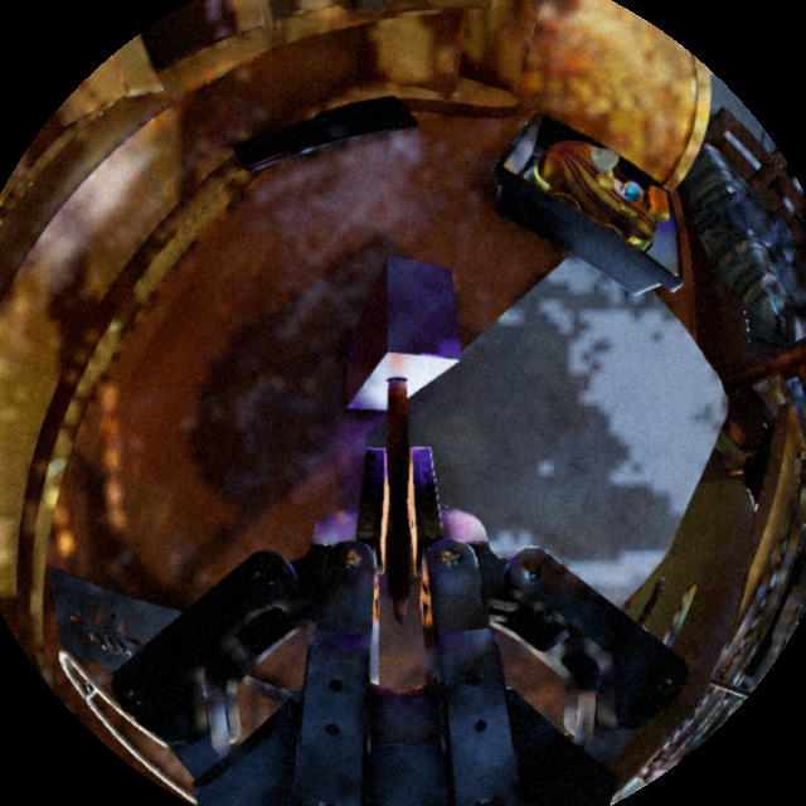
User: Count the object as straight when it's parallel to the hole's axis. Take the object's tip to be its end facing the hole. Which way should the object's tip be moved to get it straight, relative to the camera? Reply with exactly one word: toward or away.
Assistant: toward
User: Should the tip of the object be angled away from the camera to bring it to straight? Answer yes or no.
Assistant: no
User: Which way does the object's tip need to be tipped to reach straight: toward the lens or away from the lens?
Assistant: Toward the lens, by 5°.
